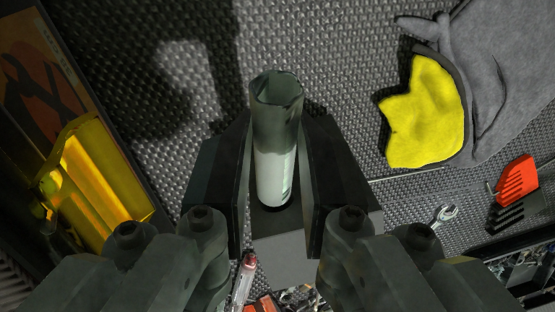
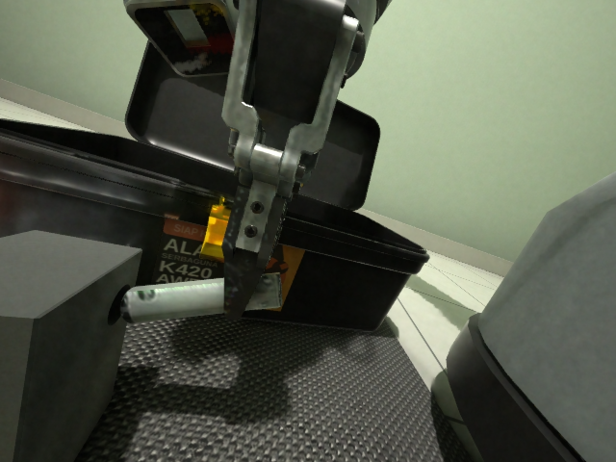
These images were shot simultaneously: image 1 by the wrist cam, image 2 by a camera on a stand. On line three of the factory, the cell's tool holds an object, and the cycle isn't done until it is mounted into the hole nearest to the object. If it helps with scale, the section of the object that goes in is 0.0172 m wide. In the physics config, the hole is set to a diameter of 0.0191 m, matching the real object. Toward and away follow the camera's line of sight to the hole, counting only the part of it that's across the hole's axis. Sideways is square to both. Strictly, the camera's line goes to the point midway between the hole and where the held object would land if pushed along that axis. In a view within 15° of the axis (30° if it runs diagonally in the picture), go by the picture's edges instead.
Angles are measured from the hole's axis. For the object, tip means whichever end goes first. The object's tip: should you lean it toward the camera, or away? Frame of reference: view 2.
toward
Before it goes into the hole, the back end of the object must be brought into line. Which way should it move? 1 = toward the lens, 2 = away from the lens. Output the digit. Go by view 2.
2
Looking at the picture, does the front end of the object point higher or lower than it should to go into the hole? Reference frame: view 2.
lower
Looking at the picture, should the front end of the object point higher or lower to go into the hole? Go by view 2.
higher
